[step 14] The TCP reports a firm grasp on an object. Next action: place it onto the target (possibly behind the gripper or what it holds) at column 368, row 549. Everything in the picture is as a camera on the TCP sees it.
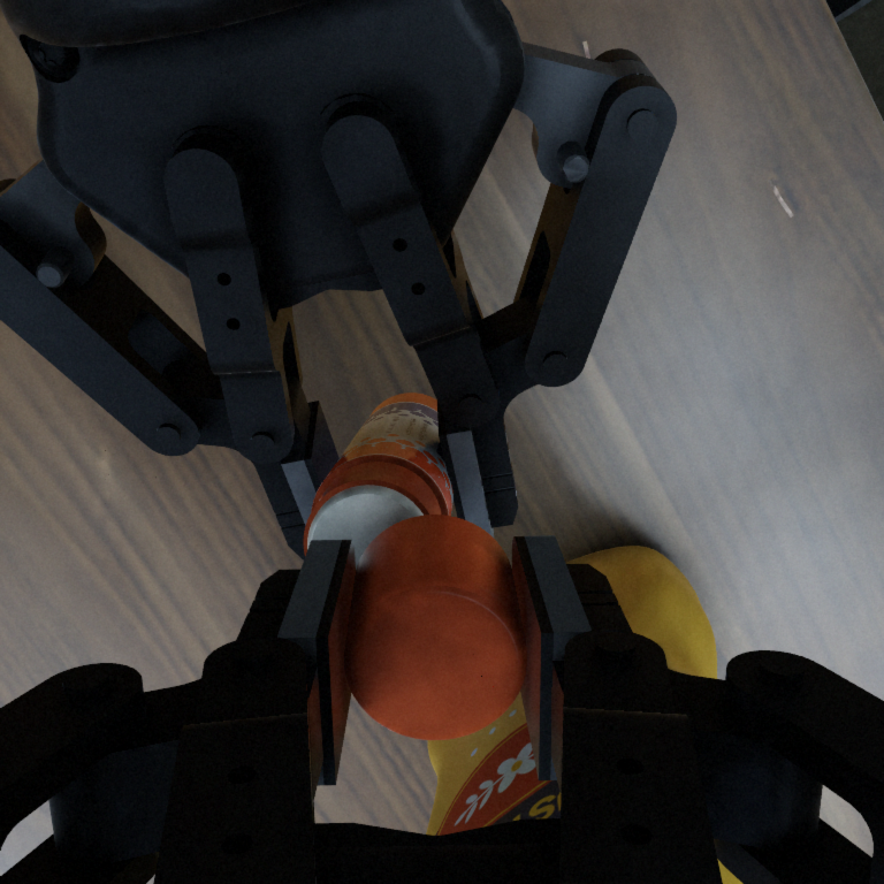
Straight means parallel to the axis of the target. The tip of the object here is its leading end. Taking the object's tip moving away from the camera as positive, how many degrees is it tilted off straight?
-6°
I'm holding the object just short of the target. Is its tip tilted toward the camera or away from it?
Toward the camera.
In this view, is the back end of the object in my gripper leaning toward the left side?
No
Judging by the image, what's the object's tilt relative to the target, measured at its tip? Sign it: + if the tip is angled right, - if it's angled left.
-6°
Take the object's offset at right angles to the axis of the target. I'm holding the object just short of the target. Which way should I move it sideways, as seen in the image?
Left.
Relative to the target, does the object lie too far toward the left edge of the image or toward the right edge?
It lies too far toward the right edge.
